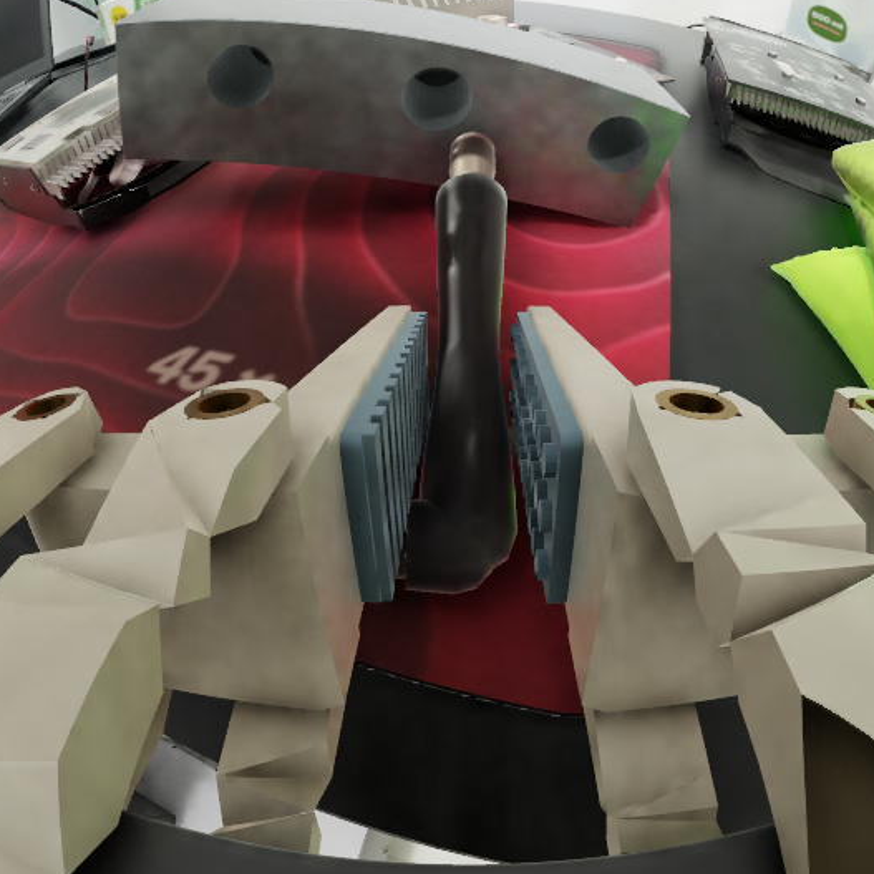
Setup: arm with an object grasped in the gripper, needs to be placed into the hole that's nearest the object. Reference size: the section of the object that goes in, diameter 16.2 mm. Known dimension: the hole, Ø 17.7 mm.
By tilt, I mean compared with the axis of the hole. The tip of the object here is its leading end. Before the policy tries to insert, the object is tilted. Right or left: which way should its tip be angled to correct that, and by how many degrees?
Left, 5 degrees
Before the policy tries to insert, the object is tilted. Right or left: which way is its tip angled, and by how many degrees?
Right, 5 degrees
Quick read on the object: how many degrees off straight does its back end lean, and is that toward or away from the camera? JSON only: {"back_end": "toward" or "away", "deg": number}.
{"back_end": "away", "deg": 8}
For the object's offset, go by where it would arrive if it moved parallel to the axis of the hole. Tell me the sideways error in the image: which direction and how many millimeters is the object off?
Right, 8 mm
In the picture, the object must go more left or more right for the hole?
More left
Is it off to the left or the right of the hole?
right
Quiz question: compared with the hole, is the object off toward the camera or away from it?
Away from it
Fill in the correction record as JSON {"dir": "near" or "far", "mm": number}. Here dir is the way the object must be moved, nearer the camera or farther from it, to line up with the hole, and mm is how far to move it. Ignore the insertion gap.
{"dir": "near", "mm": 13}
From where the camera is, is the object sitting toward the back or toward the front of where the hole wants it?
back
